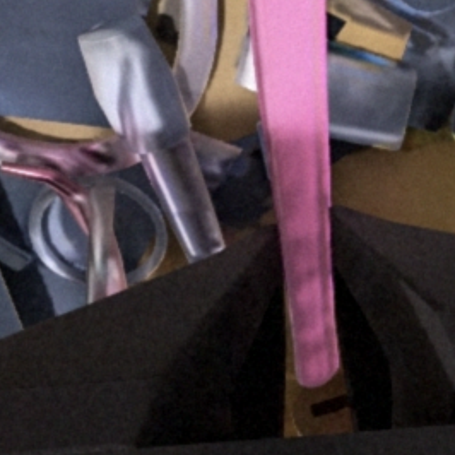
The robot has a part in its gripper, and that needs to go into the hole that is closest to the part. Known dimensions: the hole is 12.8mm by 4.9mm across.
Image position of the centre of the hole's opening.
(332, 405)
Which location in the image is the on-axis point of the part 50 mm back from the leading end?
(306, 216)
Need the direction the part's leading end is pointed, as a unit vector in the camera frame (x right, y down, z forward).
[0.04, 0.77, 0.63]
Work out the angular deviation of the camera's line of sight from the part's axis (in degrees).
41°
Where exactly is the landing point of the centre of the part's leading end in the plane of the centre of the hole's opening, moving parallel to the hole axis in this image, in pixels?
(326, 406)
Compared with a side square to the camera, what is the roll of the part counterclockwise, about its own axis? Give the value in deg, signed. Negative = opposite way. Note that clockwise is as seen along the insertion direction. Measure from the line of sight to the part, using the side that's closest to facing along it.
+22
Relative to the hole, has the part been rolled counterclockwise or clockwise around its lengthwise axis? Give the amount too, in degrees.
Counterclockwise, 13°
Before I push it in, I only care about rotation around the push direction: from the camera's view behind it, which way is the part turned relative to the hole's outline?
Counterclockwise
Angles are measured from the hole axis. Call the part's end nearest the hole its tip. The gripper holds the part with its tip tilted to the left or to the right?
The tip is tilted to the left.
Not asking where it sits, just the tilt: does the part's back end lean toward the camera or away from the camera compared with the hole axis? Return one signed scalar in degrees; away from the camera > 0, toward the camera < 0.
-4
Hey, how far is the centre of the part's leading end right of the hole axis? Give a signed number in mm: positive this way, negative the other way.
-2
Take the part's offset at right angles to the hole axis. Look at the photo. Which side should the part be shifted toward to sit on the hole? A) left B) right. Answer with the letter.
B
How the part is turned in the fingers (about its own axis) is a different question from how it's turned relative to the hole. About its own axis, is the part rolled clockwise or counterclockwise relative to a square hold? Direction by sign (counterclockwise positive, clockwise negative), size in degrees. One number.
+22
